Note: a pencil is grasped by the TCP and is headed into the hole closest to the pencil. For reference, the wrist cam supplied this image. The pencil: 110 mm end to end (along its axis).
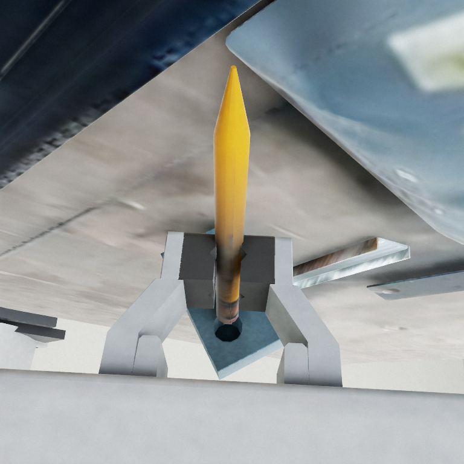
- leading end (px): x=227, y=315
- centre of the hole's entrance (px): x=227, y=326
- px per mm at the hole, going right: 2.7
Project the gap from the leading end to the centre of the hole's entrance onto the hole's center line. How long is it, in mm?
Hard to tell when looking along the axis: about 0 to 17 mm. A side view would settle it.
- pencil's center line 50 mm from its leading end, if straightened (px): x=226, y=278
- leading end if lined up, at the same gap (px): x=227, y=325
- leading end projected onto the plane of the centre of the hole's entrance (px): x=227, y=317
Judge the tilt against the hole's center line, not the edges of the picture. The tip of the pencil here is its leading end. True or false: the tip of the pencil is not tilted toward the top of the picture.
True
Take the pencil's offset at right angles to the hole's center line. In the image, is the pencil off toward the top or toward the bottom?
Top
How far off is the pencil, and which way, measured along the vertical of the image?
3.6 mm toward the top
